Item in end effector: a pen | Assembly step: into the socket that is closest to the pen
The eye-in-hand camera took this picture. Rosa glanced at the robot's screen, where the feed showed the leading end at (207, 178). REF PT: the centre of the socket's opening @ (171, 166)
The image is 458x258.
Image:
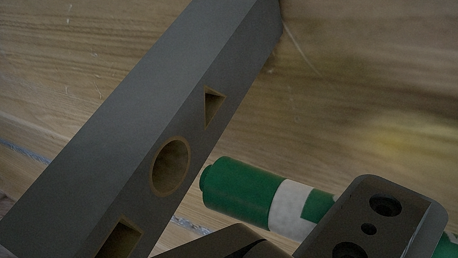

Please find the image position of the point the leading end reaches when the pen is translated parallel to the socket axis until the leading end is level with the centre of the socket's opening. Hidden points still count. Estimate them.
(168, 163)

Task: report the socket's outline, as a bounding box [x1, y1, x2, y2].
[152, 139, 188, 192]

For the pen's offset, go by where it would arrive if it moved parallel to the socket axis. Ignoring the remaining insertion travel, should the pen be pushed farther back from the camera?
Yes.

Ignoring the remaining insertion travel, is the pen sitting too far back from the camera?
No.

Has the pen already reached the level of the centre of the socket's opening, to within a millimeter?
no

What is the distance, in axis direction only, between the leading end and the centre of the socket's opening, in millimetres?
17.7 mm

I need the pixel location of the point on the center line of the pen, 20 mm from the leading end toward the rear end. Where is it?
(258, 197)

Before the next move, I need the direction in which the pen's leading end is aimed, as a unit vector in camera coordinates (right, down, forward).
[-0.85, -0.23, 0.47]

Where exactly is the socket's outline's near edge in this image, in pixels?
(155, 160)
